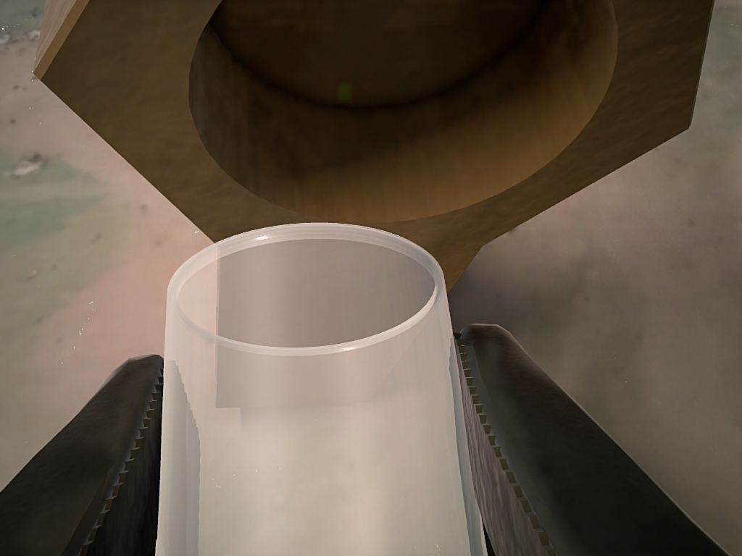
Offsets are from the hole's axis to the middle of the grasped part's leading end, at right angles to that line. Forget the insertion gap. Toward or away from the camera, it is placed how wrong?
Too far away from the camera
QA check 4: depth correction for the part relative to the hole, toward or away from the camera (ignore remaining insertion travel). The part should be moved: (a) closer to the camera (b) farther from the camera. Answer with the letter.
a
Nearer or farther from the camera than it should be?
farther
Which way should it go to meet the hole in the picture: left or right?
Right
